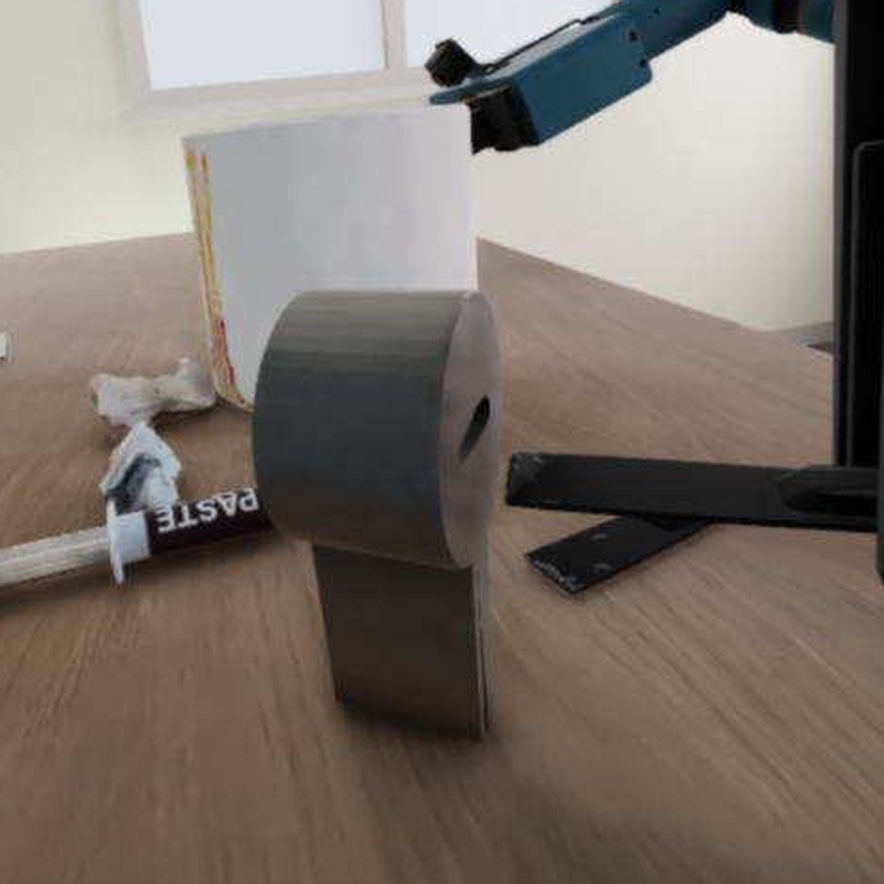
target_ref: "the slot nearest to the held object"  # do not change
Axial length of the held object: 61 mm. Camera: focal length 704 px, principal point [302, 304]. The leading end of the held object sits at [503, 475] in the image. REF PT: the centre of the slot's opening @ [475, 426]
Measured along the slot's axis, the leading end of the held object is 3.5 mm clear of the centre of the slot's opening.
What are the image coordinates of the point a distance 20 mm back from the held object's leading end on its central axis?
[668, 485]
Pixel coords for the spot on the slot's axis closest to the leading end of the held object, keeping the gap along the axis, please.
[502, 428]
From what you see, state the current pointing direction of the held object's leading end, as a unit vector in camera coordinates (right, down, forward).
[-0.88, 0.05, 0.46]
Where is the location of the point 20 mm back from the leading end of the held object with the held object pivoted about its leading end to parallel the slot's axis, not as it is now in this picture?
[668, 494]
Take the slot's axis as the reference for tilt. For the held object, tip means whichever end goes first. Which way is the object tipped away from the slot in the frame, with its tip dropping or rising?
dropping
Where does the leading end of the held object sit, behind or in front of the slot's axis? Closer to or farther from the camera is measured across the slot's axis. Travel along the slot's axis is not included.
Behind
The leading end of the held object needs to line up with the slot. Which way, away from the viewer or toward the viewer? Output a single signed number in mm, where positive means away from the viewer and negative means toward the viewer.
-3
